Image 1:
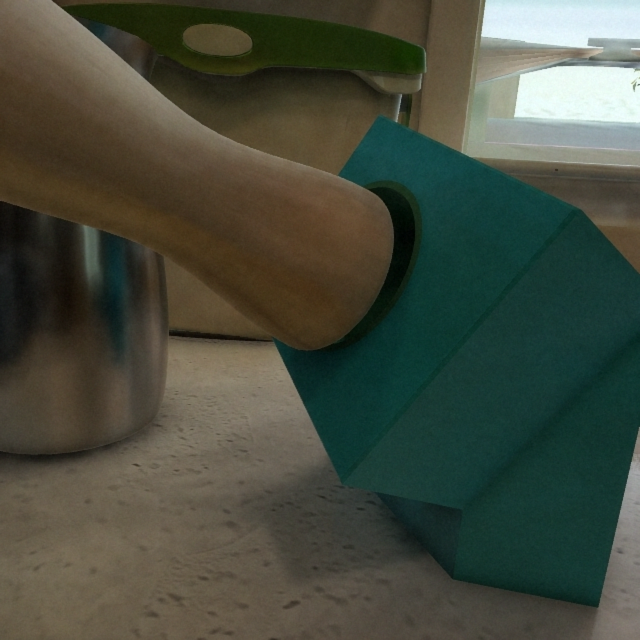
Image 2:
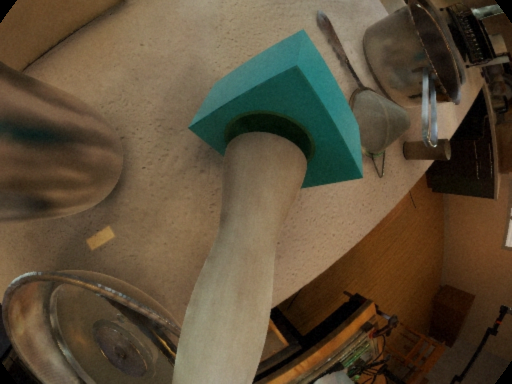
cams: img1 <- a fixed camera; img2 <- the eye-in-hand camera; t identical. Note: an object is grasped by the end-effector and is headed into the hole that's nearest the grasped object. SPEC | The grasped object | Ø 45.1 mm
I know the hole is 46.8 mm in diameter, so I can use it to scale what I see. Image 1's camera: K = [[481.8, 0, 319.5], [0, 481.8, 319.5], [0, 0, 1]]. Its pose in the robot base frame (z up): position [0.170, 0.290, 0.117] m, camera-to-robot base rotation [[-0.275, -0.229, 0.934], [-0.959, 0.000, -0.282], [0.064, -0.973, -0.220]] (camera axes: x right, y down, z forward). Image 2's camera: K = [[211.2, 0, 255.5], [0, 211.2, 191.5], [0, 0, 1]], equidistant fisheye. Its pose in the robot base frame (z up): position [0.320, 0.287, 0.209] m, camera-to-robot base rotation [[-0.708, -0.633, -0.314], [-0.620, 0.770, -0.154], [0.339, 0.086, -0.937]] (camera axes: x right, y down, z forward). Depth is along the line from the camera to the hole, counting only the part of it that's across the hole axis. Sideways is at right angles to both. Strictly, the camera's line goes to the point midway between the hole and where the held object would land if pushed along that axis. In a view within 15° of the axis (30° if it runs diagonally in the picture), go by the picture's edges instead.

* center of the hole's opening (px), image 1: (347, 263)
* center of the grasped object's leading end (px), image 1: (334, 273)
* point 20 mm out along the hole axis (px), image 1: (290, 231)
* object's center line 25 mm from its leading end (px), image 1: (258, 232)
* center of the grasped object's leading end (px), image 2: (266, 156)
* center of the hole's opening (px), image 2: (268, 145)
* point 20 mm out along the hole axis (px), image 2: (260, 176)
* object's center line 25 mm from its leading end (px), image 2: (256, 196)
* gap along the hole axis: 4.1 mm
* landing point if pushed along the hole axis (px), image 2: (268, 151)
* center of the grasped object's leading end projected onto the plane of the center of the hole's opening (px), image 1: (345, 279)

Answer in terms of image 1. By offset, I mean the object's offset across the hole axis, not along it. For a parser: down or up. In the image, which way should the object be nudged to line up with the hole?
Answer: up

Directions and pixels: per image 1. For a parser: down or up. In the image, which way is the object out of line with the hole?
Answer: down

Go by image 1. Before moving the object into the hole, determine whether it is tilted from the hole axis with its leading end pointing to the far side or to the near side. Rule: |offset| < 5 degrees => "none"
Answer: none

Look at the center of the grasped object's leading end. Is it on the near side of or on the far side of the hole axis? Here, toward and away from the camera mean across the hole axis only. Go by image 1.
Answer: near side

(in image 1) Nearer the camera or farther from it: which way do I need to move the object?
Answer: Farther from it.
